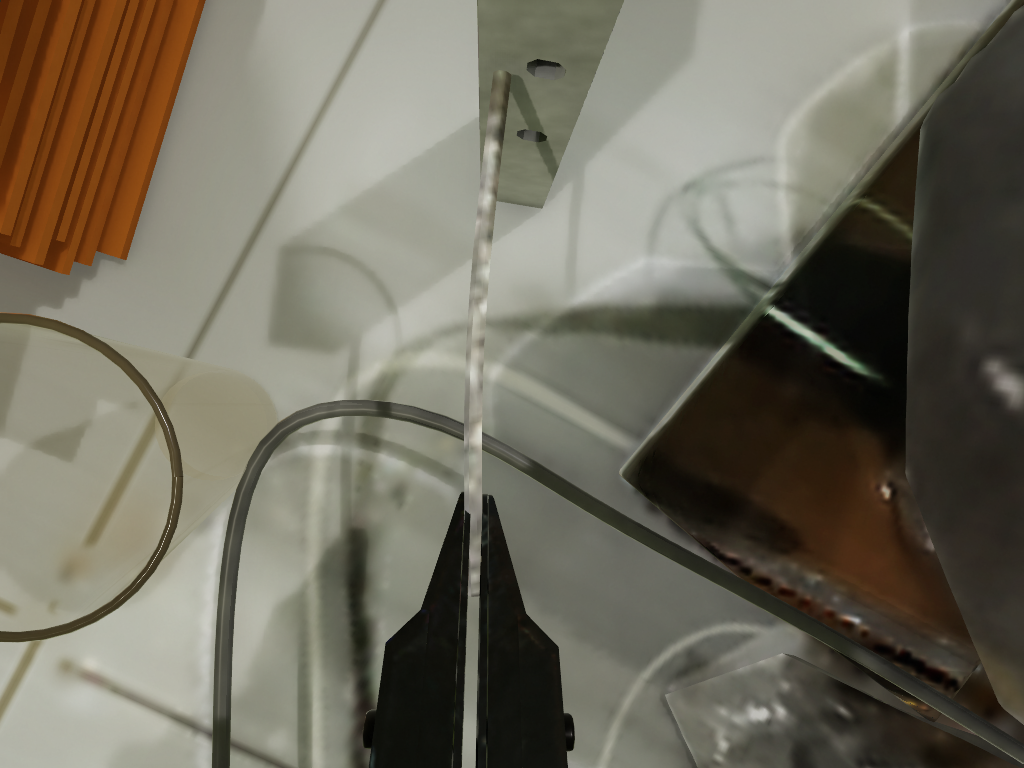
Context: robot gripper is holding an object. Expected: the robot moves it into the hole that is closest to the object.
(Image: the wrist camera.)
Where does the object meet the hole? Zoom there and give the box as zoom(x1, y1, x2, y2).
zoom(400, 0, 620, 220)
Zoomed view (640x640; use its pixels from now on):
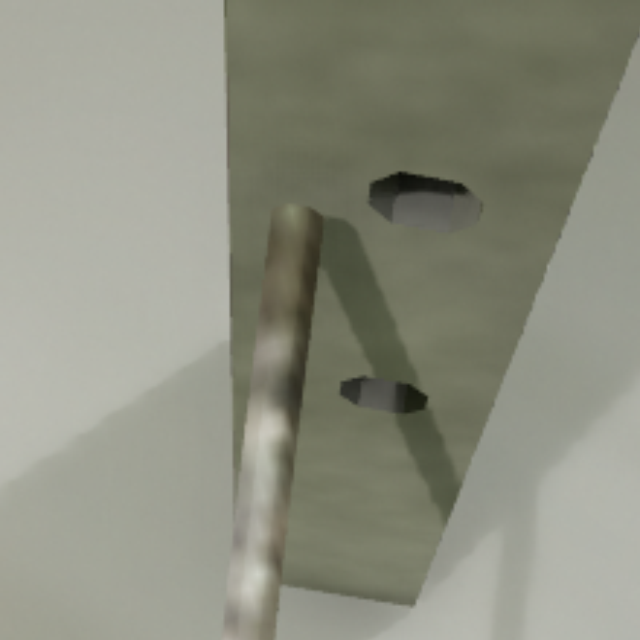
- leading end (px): (297, 216)

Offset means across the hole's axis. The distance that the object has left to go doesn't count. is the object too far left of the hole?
yes

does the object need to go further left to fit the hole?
no

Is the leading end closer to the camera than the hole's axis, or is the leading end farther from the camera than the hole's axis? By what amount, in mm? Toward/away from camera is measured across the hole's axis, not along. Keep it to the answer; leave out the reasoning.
1.4 mm closer

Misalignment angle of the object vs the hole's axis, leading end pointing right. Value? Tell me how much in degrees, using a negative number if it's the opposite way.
-6

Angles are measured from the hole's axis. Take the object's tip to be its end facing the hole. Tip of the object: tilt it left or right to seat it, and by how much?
Right by 6°
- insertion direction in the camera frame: [0.15, -0.99, -0.04]
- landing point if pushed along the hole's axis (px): (304, 170)
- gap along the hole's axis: 3.0 mm
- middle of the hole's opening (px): (425, 203)
